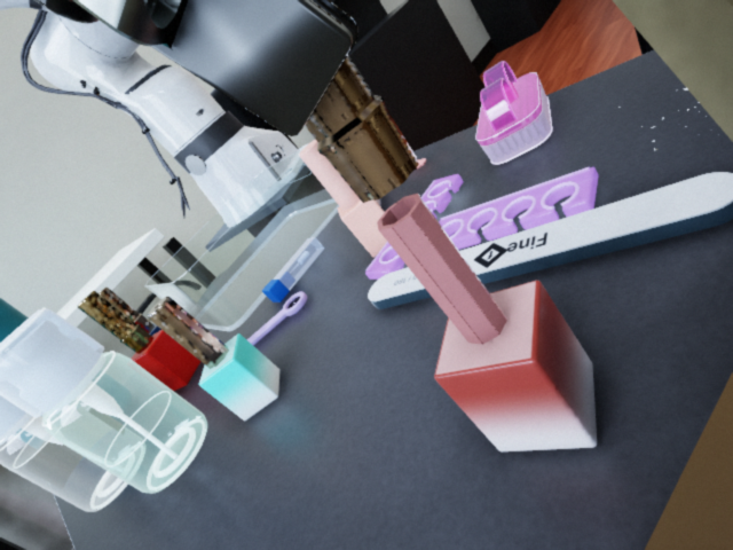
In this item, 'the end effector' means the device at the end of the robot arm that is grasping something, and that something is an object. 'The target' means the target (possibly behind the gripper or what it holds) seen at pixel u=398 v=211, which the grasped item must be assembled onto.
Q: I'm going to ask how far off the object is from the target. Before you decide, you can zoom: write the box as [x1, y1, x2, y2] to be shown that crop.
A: [260, 60, 500, 300]
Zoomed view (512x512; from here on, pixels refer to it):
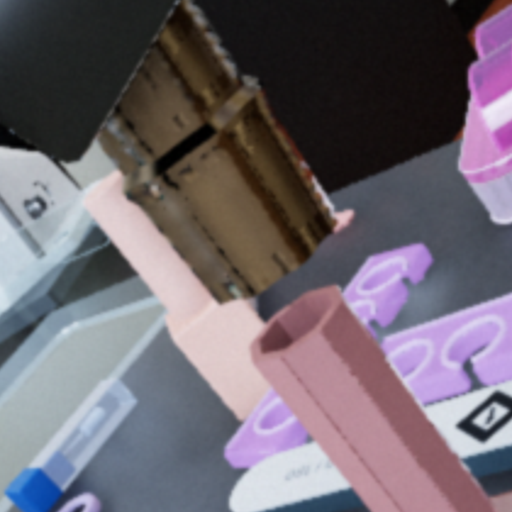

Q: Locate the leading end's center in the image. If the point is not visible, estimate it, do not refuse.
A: (275, 255)

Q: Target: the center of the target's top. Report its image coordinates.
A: (294, 323)

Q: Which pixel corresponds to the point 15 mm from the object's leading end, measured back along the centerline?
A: (195, 142)

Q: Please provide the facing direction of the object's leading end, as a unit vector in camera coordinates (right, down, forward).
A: [0.58, 0.70, 0.42]

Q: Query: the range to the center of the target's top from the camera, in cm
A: 11.2 cm

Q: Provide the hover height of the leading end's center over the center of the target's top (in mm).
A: 7.9 mm

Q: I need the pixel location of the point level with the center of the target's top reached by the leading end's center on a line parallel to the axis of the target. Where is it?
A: (314, 308)

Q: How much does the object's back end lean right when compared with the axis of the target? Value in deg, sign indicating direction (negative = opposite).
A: 1

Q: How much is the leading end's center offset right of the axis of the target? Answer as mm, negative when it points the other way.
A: 2.8

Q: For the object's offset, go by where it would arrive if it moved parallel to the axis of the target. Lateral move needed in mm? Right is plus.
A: -2.8 mm
